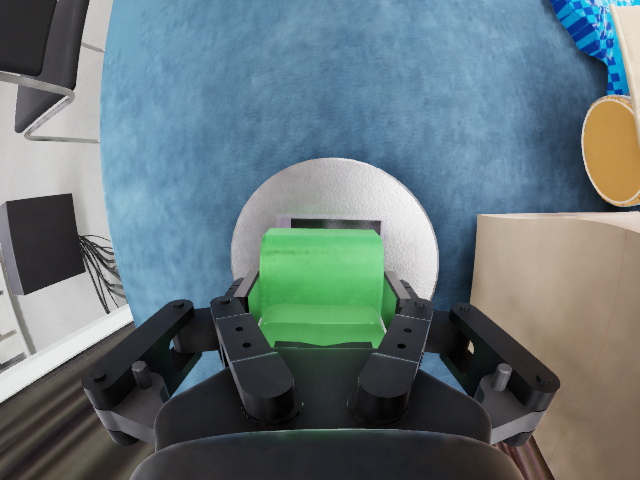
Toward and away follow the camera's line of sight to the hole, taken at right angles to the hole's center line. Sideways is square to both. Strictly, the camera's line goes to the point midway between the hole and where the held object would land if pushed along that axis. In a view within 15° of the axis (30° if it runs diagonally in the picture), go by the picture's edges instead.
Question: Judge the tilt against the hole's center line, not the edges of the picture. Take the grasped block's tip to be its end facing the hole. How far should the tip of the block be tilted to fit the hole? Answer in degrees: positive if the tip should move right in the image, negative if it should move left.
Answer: +9°

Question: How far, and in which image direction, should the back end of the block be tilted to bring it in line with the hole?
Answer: 9° to the left

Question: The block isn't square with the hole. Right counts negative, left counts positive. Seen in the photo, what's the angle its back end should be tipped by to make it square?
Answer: 9°

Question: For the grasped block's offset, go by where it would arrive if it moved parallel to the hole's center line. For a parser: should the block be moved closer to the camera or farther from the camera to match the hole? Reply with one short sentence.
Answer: It should be moved closer to the camera.

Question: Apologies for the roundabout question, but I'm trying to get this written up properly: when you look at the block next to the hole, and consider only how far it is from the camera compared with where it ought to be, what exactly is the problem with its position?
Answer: It's too far from the camera

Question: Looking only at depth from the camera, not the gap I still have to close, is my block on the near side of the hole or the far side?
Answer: It's on the far side.

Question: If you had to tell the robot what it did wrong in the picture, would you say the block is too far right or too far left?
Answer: I'd say it's too far left.
